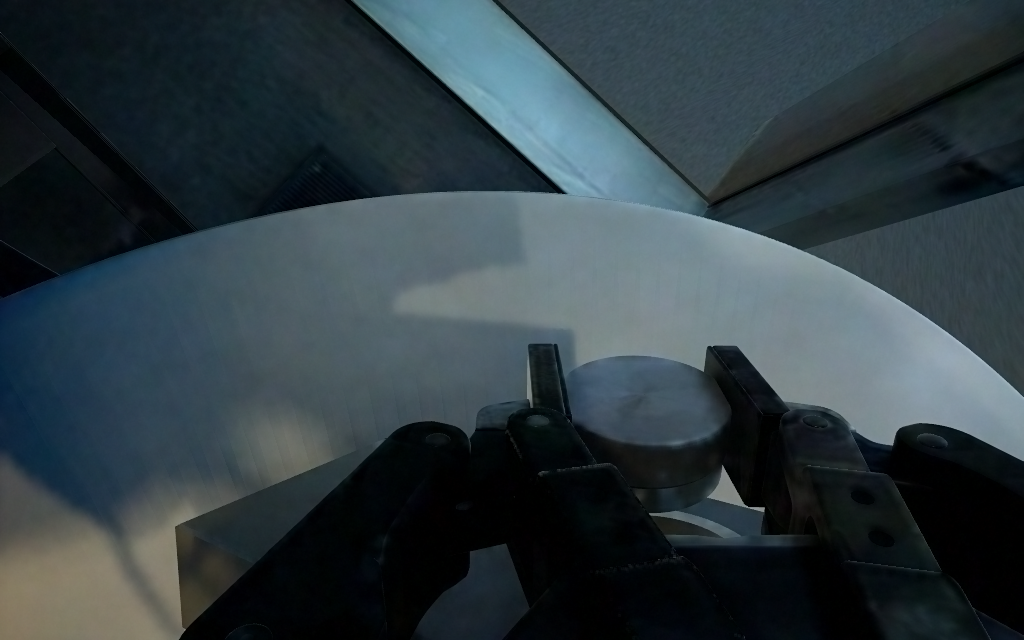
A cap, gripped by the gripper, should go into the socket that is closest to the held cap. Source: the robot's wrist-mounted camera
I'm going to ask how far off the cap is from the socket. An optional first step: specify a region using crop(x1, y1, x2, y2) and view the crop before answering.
crop(450, 260, 830, 640)
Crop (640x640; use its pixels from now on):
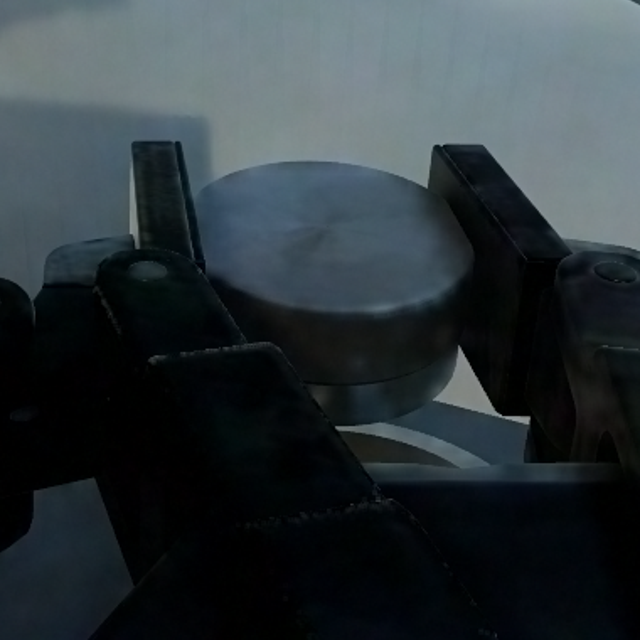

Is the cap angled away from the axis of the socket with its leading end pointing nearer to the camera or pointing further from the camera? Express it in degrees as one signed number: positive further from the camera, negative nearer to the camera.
14.2

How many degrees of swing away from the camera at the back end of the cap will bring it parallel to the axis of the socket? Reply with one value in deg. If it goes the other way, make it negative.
14.2
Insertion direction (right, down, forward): [-0.02, 0.98, 0.19]
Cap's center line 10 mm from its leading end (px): [320, 275]

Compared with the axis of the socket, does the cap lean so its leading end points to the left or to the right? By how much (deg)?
0.4 degrees left
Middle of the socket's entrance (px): [349, 496]
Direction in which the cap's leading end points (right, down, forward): [0.02, 0.91, 0.42]
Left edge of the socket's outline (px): [204, 477]
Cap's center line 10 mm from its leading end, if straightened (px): [321, 267]
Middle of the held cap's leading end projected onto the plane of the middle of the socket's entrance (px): [308, 480]
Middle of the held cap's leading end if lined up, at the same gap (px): [359, 349]

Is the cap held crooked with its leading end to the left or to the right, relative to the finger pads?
Right
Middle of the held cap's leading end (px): [317, 335]

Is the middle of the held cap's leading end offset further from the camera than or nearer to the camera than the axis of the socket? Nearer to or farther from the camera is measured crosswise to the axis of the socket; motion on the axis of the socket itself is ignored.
Further
